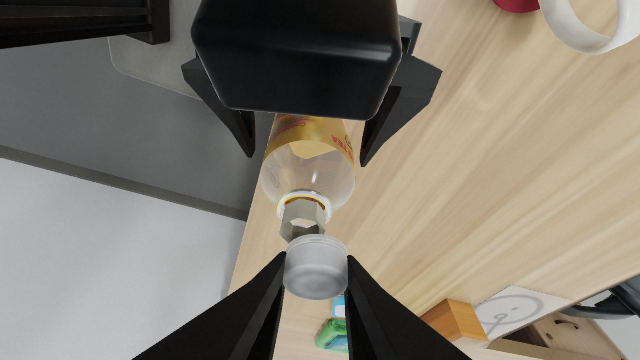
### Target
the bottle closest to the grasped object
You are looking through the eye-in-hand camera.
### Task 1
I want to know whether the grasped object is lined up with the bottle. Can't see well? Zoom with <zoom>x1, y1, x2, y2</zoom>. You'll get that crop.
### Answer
<zoom>270, 200, 390, 320</zoom>
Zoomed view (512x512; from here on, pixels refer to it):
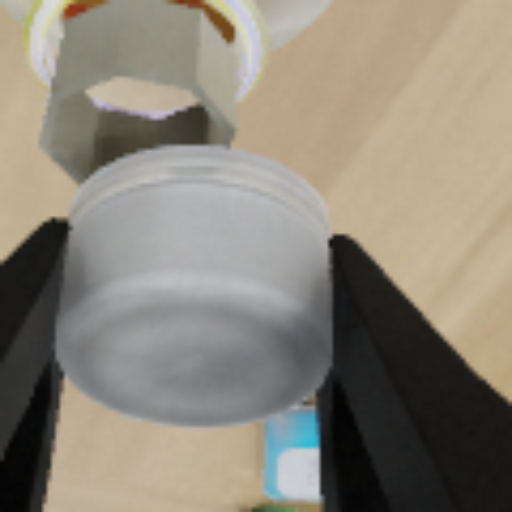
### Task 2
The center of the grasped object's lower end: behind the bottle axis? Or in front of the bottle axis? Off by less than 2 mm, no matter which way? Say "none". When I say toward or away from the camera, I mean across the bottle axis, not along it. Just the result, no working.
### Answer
behind
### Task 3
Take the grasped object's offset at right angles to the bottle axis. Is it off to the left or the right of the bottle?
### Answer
right
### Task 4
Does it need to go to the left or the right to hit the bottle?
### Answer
left
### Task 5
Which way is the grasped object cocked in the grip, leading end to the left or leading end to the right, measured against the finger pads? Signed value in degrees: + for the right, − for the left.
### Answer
0
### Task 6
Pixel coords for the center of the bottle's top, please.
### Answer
(136, 138)
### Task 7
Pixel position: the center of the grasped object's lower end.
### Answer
(199, 230)
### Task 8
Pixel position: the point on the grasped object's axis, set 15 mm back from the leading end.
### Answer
(193, 357)
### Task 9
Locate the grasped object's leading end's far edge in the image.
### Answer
(191, 302)
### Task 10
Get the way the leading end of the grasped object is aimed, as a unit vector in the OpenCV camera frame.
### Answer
[0.03, -0.60, 0.80]
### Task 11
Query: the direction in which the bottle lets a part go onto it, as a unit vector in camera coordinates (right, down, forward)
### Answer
[0.02, -0.59, 0.80]
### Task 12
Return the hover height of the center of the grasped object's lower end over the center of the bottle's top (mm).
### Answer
9.2 mm
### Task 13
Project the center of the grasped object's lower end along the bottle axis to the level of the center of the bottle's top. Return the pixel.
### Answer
(201, 165)
